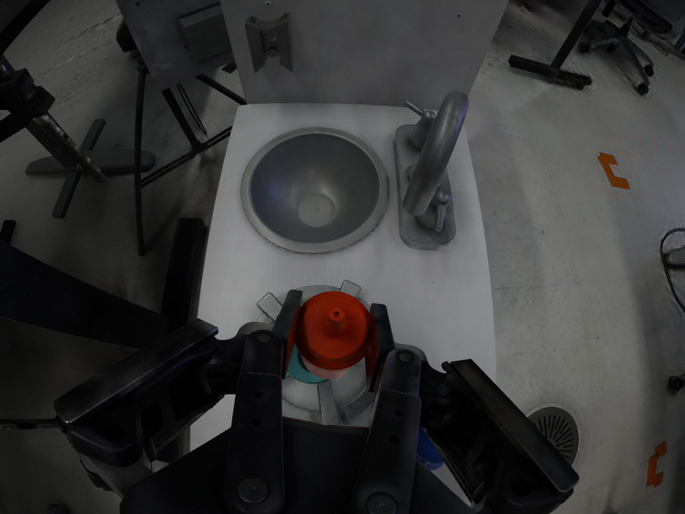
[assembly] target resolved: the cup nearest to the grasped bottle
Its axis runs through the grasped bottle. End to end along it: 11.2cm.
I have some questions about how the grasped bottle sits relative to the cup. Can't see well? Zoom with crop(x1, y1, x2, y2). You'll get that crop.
crop(260, 280, 420, 440)
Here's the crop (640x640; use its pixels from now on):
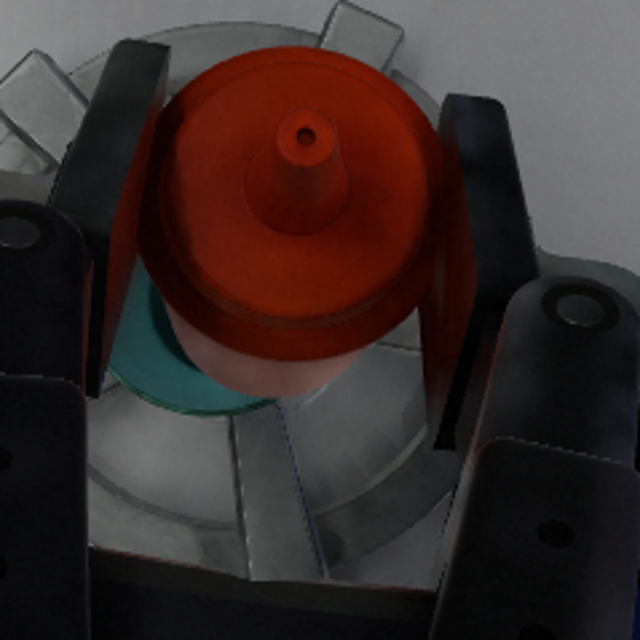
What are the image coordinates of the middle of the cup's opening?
(210, 279)
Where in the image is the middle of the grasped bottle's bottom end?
(271, 295)
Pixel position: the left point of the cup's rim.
(78, 275)
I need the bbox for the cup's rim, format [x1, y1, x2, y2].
[78, 149, 343, 410]
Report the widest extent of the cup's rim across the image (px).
265
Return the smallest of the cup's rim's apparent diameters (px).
258
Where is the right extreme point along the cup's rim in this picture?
(343, 280)
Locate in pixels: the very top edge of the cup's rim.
(212, 149)
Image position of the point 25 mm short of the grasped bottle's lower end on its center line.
(276, 275)
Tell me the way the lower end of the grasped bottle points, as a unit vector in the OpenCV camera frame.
[-0.07, 0.40, 0.92]
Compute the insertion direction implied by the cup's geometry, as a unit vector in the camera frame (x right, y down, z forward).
[-0.03, 0.34, 0.94]
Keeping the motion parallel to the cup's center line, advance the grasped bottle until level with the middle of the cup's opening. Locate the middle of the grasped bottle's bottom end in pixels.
(272, 298)
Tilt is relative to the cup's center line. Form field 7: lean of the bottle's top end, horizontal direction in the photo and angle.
Right, 2.2°
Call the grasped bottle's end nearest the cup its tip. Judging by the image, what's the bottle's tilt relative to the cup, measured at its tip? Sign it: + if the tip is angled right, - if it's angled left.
-2.2°
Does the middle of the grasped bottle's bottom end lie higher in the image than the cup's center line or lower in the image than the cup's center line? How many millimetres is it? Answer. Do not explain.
3.2 mm lower
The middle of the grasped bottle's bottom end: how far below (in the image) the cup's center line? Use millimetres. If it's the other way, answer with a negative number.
+3.2
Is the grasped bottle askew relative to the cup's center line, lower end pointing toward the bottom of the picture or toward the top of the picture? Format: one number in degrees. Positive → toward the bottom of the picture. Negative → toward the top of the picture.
+3.8
